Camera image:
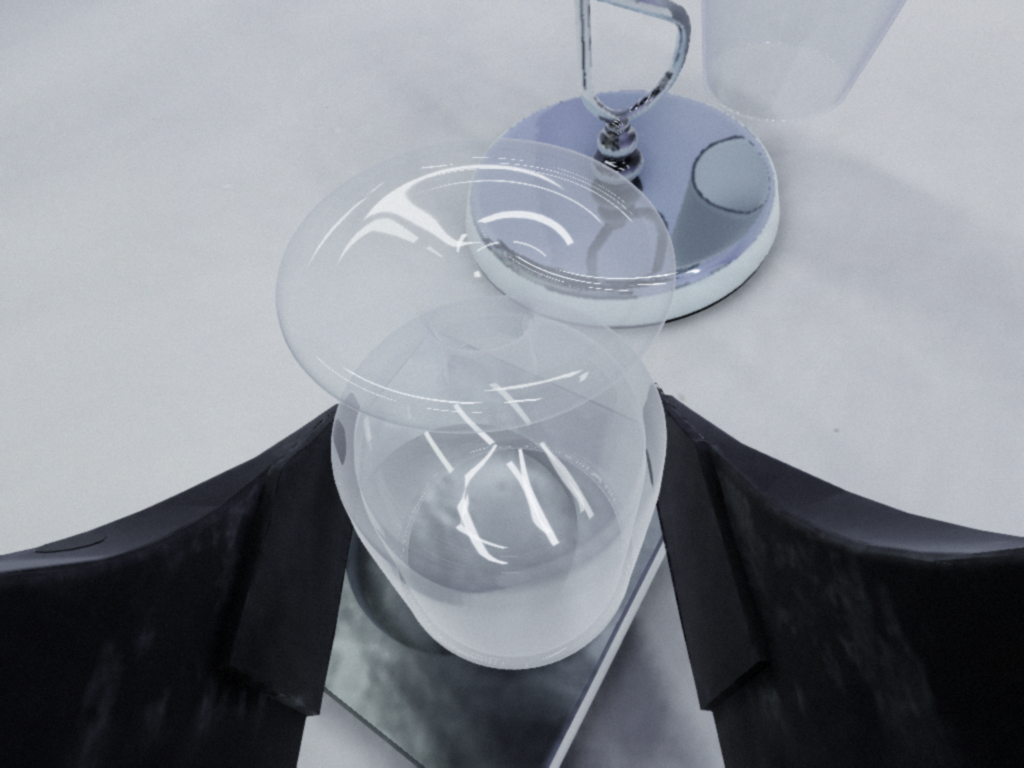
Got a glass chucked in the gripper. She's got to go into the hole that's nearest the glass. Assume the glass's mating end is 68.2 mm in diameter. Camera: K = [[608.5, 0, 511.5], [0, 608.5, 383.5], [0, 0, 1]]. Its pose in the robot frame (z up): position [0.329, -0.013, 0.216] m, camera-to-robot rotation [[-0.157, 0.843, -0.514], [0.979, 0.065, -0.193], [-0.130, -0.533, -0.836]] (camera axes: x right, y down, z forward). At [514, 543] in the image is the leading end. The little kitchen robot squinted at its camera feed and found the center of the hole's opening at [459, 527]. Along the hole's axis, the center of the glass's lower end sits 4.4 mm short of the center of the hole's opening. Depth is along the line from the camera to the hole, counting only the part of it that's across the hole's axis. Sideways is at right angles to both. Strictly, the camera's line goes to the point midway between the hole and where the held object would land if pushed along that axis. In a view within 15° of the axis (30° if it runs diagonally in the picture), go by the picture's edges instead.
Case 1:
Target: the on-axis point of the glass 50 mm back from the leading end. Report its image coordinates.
[503, 462]
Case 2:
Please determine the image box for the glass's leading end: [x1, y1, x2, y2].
[399, 441, 632, 670]
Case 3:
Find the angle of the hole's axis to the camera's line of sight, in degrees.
23°
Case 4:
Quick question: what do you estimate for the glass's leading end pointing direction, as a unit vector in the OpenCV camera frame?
[0.05, 0.58, 0.81]
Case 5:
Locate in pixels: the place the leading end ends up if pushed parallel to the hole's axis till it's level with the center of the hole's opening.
[516, 547]
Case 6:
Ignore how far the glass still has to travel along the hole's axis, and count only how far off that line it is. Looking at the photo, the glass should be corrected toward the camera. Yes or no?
No
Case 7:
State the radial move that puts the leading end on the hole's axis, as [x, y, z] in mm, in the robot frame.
[-4.2, -18.7, 0.0]
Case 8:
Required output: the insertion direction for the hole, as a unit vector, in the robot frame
[0.00, 0.00, -1.00]
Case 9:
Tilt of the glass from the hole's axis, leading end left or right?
Left
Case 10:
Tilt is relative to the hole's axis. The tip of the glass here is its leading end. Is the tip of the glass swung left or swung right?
It's swung left.
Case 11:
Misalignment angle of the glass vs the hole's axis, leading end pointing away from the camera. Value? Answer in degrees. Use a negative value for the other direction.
-1
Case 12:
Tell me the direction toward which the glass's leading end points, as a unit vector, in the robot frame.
[0.06, -0.07, -1.00]
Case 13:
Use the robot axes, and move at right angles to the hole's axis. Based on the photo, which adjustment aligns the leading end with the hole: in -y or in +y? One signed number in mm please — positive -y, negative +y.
+18.7
